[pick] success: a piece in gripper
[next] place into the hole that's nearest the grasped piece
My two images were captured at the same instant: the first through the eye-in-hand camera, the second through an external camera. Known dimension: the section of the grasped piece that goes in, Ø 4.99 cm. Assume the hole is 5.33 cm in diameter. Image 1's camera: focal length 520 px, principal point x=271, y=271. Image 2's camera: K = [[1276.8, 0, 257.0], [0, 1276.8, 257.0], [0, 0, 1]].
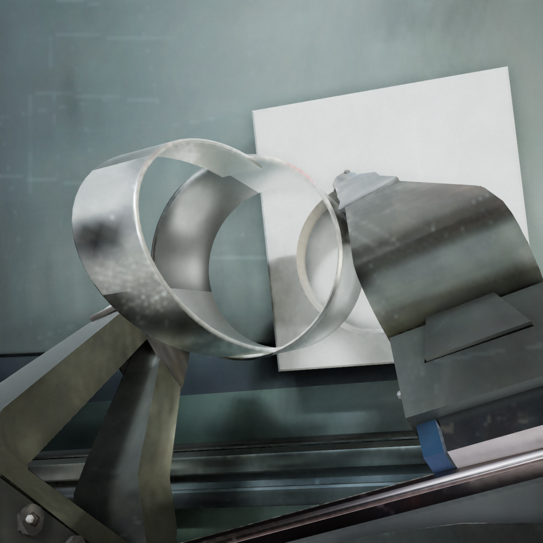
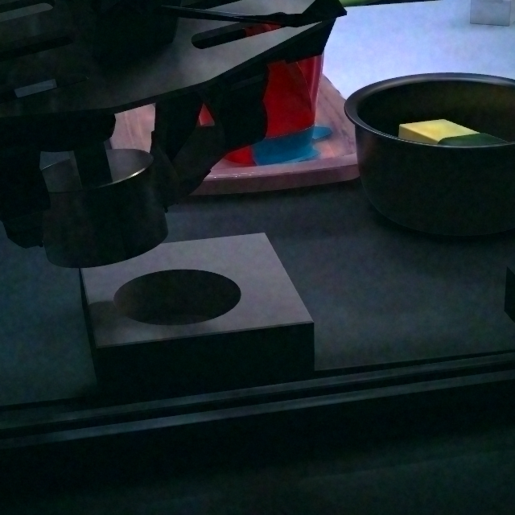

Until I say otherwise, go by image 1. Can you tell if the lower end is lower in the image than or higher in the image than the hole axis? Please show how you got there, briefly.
Lower end at x=281, y=266, hole at x=373, y=256
Gap along the axis ≈ 27.9 mm
Pushed straight in, it lands at x=295, y=268
Its miss has a component of 11.7 px down in the image
Scale that way ≈ 2.88 px/mm
Offset = 11.7 / 2.88 = 4.1 mm
Answer: Lower

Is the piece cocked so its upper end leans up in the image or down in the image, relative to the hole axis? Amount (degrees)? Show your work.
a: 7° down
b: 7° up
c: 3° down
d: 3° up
Lower end at x=281, y=266
50 mm back along its center line: x=204, y=246
If it were straight, that would be at x=236, y=260
The difference has a component of 13.8 px up in the image
At about 4.81 px/mm, that's 13.8 / 4.81 = 2.9 mm
Its upper end leans asin(2.9 / 50) = 3° that way, so its lower end points down in the image
Answer: d

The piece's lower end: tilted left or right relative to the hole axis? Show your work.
Lower end at x=281, y=266
50 mm back along its center line: x=204, y=246
If it were straight, that would be at x=236, y=260
The difference has a component of 32.9 px left
At about 4.62 px/mm, that's 32.9 / 4.62 = 7.1 mm
Its upper end leans asin(7.1 / 50) = 8° that way, so its lower end points right
Answer: Right
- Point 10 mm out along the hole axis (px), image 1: x=373, y=255
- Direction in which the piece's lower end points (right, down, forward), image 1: [0.34, 0.08, 0.94]
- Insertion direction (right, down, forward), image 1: [0.20, 0.02, 0.98]
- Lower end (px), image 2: x=107, y=243
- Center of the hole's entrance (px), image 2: x=177, y=296
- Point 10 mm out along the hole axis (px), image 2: x=176, y=274
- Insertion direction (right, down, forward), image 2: [0.03, 0.91, 0.41]
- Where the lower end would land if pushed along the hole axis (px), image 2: x=112, y=304
